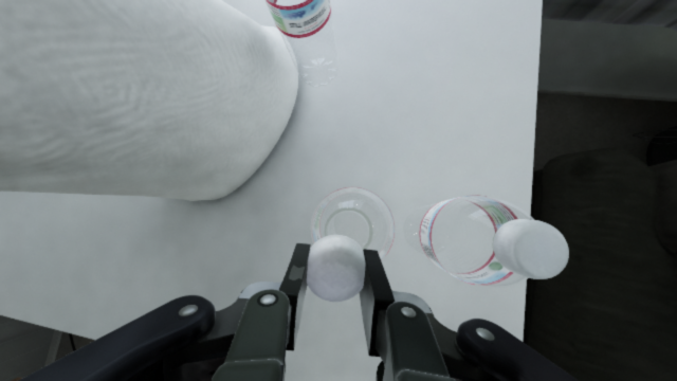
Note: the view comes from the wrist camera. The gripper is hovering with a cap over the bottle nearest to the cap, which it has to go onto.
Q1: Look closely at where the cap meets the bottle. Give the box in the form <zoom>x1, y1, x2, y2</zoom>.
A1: <zoom>260, 170, 410, 320</zoom>
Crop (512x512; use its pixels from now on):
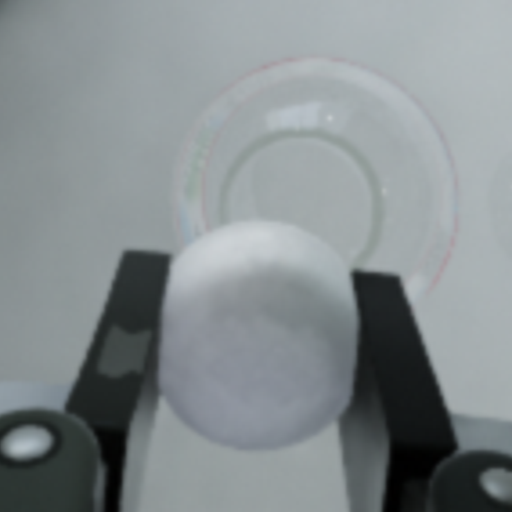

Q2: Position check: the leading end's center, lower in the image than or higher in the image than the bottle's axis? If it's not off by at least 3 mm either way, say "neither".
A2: lower

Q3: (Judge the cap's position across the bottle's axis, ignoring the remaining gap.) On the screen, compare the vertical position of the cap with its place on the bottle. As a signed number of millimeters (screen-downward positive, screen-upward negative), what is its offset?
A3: +13.5 mm

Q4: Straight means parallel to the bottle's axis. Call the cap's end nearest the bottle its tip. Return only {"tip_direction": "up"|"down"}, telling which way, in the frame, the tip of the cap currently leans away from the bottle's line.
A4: {"tip_direction": "up"}
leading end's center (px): (258, 314)
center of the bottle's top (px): (296, 213)
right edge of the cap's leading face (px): (358, 310)
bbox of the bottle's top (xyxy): [224, 139, 370, 289]
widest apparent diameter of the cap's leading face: 200 px
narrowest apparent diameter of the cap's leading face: 185 px
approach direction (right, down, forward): [0.11, 0.12, 0.99]
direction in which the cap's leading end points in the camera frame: [-0.01, -0.19, 0.98]

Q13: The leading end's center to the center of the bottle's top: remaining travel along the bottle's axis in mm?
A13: Unclear from nearly end-on: probably 3 to 17 mm. A look from the side would help.
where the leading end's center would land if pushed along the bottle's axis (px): (264, 304)
